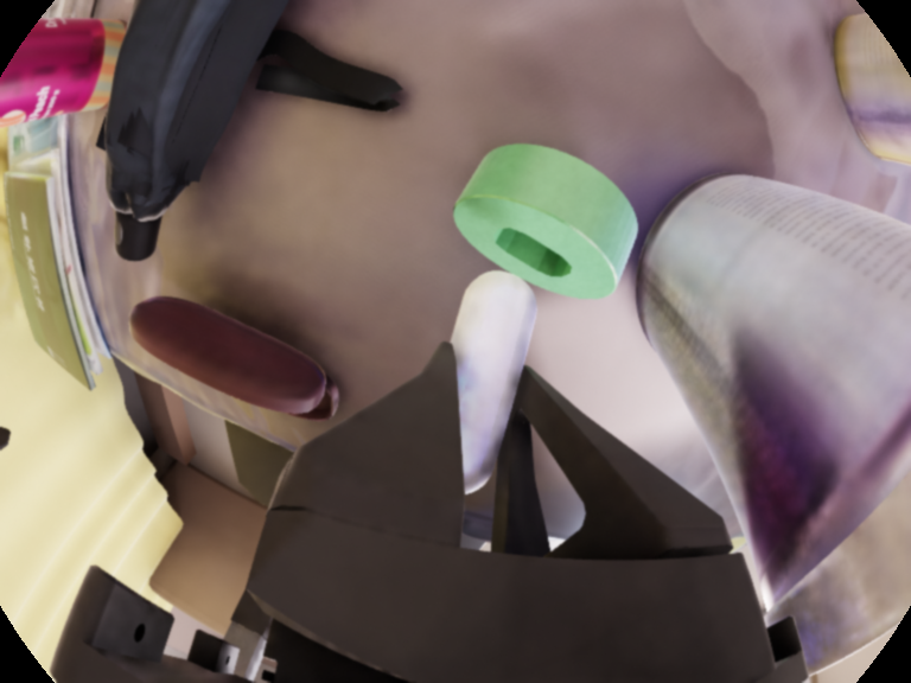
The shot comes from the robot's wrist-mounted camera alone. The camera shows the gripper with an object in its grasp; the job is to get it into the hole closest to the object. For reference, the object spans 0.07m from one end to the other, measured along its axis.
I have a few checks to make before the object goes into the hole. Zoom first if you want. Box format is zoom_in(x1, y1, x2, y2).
zoom_in(310, 60, 720, 470)
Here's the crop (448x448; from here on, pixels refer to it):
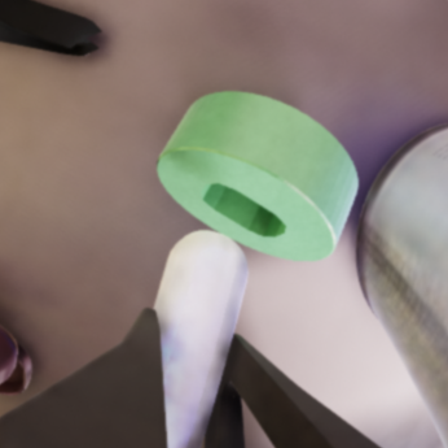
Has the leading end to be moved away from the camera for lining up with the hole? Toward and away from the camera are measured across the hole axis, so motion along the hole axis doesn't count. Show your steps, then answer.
Leading end at (216, 235), hole at (242, 211)
Gap along the axis ≈ 12.7 mm
Pushed straight in, it lands at (234, 199)
Its miss has a component of 7.2 px toward the camera
Scale that way ≈ 1.24 px/mm
Offset = 7.2 / 1.24 = 5.8 mm
So: yes
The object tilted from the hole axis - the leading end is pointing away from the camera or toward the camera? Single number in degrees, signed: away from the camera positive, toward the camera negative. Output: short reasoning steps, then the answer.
If it were straight, the object would be seen about 73° from end-on
It's seen about 72° from end-on
Its rear end leans 73 - 72 = 1° toward the camera, so its leading end points away from the camera
So: 1
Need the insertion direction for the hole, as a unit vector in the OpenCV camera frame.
[0.47, -0.88, 0.07]
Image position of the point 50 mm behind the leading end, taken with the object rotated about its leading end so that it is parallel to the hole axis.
(134, 390)
